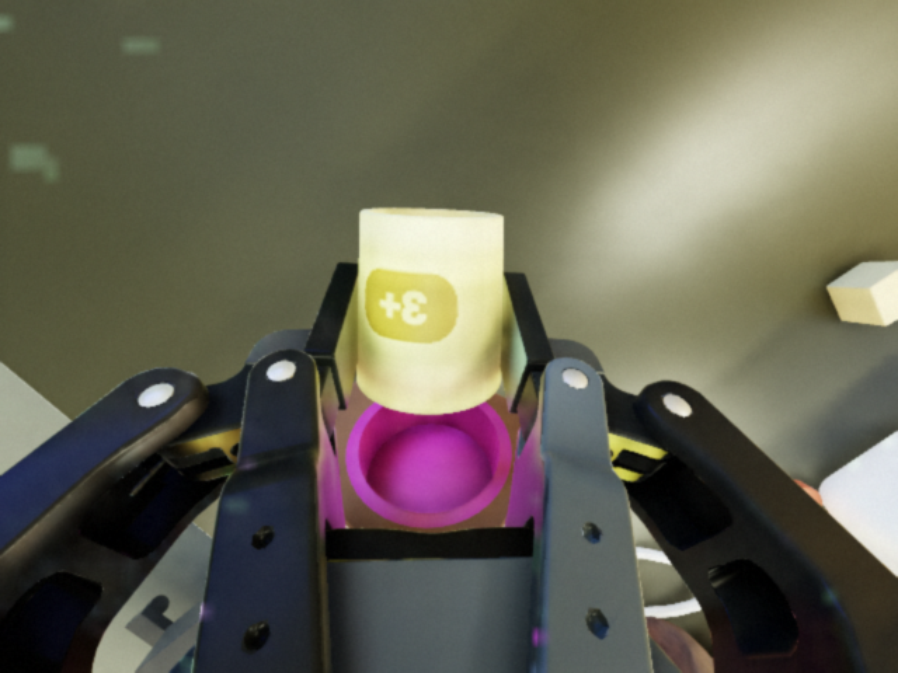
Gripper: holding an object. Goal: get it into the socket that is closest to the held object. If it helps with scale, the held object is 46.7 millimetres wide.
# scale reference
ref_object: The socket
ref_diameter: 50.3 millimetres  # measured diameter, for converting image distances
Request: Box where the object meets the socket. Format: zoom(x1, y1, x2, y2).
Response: zoom(200, 210, 620, 630)
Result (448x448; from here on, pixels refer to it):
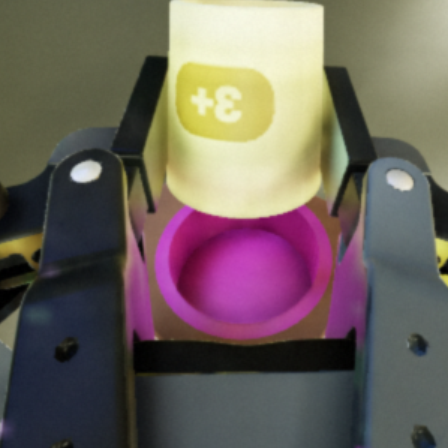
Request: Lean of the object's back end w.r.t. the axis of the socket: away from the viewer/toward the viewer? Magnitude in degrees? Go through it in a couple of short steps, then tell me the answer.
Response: Leading end at (244, 171)
30 mm back along its center line: (246, 75)
If it were straight, that would be at (244, 85)
The difference has a component of 12.1 px away from the viewer
At about 1.79 px/mm, that's 12.1 / 1.79 = 6.8 mm
Its back end leans asin(6.8 / 30) = 13° that way, so its leading end points toward the viewer
Answer: 13° away
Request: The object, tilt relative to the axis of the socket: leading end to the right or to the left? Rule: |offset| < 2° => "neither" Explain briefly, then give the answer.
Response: Leading end at (244, 171)
30 mm back along its center line: (246, 75)
If it were straight, that would be at (244, 85)
The difference has a component of 2.1 px to the right
At about 3.77 px/mm, that's 2.1 / 3.77 = 0.6 mm
Its back end leans asin(0.6 / 30) = 1° that way, so its leading end points to the left
Answer: neither
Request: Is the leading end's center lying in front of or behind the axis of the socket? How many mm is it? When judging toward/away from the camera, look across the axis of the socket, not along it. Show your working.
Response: Leading end at (244, 171), socket at (244, 247)
Gap along the axis ≈ 27.9 mm
Pushed straight in, it lands at (245, 229)
Its miss has a component of 18.0 px away from the viewer
Scale that way ≈ 2.4 px/mm
Offset = 18.0 / 2.4 = 7.5 mm
Answer: 7.5 mm behind
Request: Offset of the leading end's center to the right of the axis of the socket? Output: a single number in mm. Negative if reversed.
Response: 0.1
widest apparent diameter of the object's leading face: 155 px
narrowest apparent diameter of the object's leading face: 78 px
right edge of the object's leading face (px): (319, 171)
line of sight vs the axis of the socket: 35°
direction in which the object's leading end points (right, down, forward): [-0.04, 0.92, 0.40]
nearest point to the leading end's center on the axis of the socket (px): (244, 188)
